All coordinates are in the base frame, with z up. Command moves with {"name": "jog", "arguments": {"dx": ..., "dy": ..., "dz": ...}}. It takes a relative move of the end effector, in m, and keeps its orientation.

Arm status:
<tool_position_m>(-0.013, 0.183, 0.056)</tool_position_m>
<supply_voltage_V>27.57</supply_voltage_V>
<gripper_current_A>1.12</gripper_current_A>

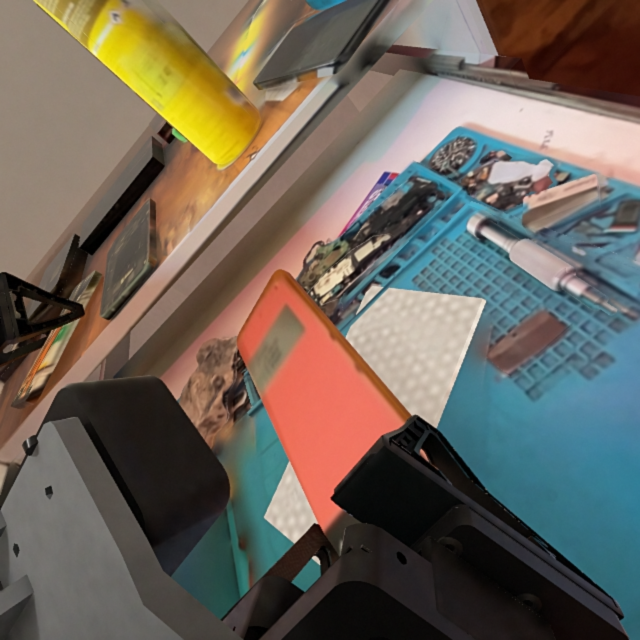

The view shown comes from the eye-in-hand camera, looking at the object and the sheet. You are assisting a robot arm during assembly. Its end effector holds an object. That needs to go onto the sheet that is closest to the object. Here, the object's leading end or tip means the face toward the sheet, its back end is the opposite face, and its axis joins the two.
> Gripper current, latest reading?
1.12 A
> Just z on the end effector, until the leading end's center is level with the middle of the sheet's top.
{"name": "jog", "arguments": {"dx": 0.000, "dy": 0.000, "dz": -0.053}}
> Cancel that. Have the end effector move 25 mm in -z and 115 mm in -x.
{"name": "jog", "arguments": {"dx": -0.115, "dy": 0.000, "dz": -0.025}}
